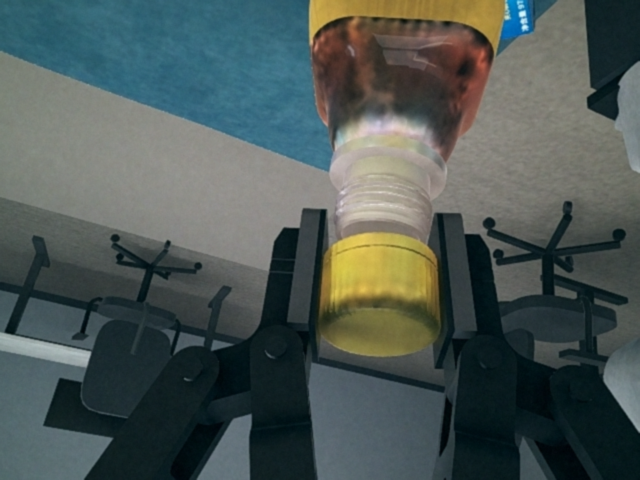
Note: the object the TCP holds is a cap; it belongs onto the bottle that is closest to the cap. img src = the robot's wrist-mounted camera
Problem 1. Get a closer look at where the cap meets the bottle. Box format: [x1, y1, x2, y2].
[280, 180, 480, 380]
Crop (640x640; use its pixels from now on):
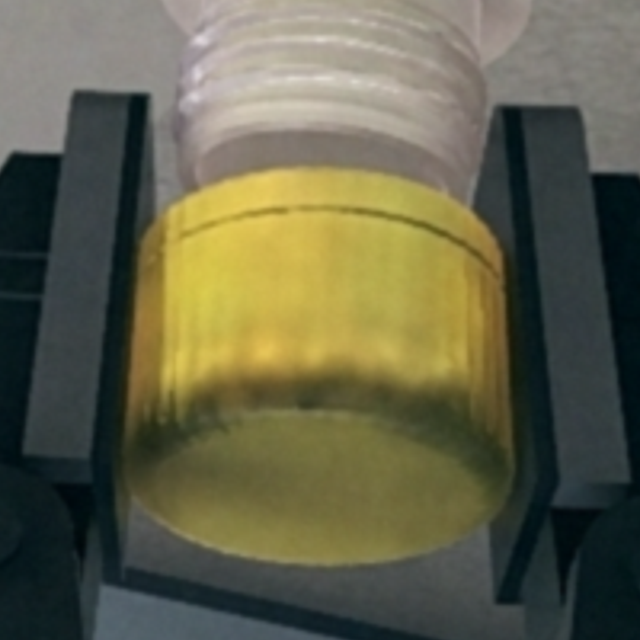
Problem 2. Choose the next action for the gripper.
Swing the cap's rear end 5.1 degrees left and 9.1 degrees away from the camera, pivoting on its leading end. Shift the cap 2 mm toward the camera. Then slide it straight on.
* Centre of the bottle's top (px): (320, 188)
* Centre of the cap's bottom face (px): (317, 265)
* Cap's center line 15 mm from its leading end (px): (315, 425)
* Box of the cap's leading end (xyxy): [136, 161, 501, 352]
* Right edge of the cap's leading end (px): (501, 273)
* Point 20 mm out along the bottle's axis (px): (294, 410)
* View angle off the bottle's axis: 65.0 degrees
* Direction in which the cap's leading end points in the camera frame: [0.07, -0.83, 0.55]
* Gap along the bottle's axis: 6 mm
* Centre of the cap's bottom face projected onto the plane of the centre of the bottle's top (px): (325, 197)
